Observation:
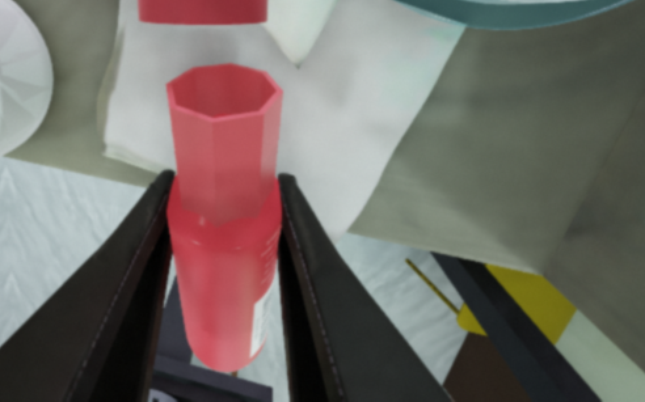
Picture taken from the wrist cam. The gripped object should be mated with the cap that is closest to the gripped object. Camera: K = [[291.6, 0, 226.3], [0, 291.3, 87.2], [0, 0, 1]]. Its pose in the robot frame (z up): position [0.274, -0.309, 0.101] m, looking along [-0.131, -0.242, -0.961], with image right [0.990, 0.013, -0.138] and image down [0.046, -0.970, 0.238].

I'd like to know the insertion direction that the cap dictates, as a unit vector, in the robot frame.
[0.00, 1.00, 0.04]

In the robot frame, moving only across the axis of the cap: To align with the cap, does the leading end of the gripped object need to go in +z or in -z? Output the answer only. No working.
-z

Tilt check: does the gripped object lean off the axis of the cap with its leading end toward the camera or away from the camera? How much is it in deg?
Toward, 13 deg

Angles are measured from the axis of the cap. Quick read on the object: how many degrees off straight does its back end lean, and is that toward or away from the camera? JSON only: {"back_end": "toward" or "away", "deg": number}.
{"back_end": "away", "deg": 13}

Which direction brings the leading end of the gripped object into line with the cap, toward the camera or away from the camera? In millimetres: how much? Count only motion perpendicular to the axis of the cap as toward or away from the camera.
Hard to tell from this view: probably between 3.0 mm toward and 20.0 mm away. I'd look again from closer, or from another side.

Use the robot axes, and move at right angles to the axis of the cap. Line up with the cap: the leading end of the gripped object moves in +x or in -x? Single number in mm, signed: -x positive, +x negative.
7.1

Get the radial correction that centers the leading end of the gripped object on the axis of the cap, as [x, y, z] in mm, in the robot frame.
[-7.1, 0.5, -12.4]

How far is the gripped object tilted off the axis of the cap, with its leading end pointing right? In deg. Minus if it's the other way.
-2

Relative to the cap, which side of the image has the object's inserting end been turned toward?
Left

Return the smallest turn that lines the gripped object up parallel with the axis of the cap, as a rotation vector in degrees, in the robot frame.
[-13, 0, 1]

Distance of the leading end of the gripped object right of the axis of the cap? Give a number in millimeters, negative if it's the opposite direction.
4.7

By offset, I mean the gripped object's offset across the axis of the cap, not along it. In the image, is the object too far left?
No
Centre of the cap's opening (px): [204, 20]
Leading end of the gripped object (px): [223, 87]
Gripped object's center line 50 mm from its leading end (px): [225, 221]
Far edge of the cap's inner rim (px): [205, 17]
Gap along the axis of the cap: 15.0 mm
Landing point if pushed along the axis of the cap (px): [223, 23]
